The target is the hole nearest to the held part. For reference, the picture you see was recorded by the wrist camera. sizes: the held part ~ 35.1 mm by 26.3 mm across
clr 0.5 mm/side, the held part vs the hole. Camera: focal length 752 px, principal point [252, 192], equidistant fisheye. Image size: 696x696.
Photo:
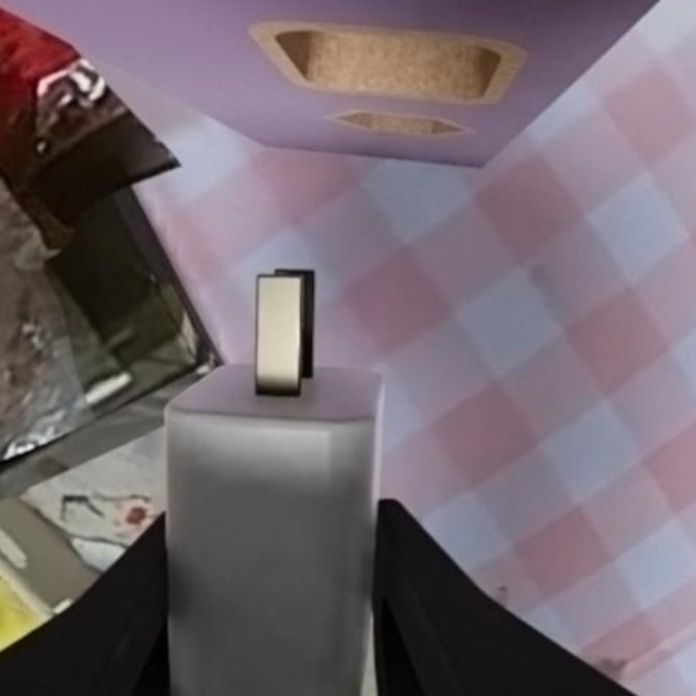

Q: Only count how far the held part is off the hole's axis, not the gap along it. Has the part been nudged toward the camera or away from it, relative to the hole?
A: Away from it

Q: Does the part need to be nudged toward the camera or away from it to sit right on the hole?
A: Toward it

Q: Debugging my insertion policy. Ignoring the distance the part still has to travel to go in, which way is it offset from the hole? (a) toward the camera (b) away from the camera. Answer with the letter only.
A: b

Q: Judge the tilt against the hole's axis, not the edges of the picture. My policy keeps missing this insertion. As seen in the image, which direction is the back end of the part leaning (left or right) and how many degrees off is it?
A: Right, 6 degrees

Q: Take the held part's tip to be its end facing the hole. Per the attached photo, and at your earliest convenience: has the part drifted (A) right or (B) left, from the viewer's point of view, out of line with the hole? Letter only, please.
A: B

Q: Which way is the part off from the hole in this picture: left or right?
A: left

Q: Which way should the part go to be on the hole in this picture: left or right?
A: right
